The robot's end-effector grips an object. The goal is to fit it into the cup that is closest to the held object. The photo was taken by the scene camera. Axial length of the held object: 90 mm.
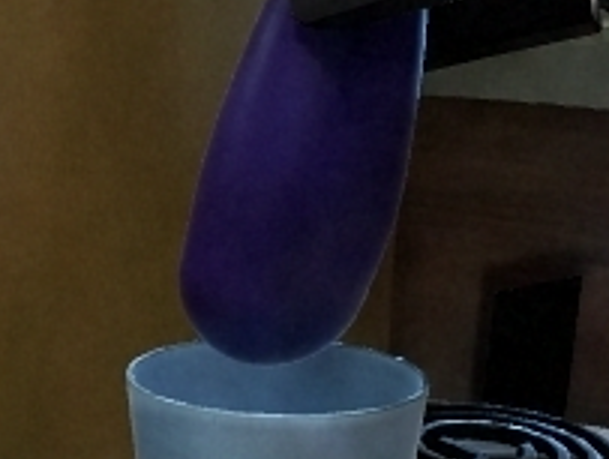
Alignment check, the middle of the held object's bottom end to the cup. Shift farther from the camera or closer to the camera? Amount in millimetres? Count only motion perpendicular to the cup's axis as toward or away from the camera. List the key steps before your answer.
Bottom at (249, 360), cup at (278, 370)
Gap along the axis ≈ 0.6 mm
Pushed straight in, it lands at (249, 364)
Its miss has a component of 5.0 px farther from the camera
Scale that way ≈ 1.54 px/mm
Offset = 5.0 / 1.54 = 3.2 mm
=> 3.2 mm closer
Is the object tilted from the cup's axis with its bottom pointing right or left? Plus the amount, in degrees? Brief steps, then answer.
Bottom at (249, 360)
50 mm back along its center line: (329, 56)
If it were straight, that would be at (265, 48)
The difference has a component of 63.5 px right
At about 6.53 px/mm, that's 63.5 / 6.53 = 9.7 mm
Its back end leans asin(9.7 / 50) = 11° that way, so its bottom points left
=> 11 degrees left
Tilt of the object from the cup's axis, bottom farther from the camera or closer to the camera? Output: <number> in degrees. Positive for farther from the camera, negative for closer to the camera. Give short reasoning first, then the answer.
If it were straight, the object would be seen about 76° from end-on
It's seen about 72° from end-on
Its back end leans 76 - 72 = 4° closer to the camera, so its bottom points farther from the camera
=> 4
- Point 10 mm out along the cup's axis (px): (281, 308)
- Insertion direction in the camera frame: [-0.08, 0.96, 0.28]
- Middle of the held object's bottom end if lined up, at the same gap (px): (278, 366)
